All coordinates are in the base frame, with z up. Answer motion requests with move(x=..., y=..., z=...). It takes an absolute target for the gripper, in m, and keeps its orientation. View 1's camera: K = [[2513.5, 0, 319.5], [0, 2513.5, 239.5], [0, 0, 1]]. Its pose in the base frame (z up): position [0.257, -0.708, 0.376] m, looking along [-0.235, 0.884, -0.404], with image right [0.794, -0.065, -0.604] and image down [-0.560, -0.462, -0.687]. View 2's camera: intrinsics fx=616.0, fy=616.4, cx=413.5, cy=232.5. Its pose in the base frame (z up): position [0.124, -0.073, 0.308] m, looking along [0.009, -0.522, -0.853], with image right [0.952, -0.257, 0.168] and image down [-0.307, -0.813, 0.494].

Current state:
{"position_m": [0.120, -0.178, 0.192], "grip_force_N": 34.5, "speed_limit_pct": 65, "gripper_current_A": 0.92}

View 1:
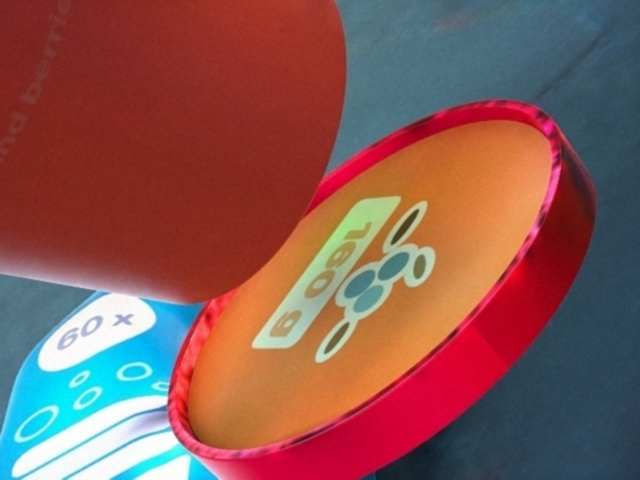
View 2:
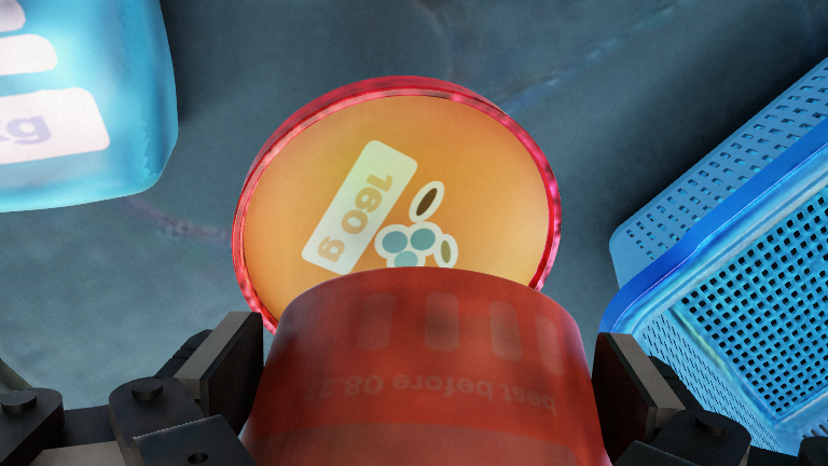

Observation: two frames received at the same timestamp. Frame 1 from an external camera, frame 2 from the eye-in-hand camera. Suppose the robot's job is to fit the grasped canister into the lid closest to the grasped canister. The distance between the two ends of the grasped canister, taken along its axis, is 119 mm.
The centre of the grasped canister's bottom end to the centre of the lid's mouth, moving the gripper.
move(x=0.121, y=-0.177, z=0.144)
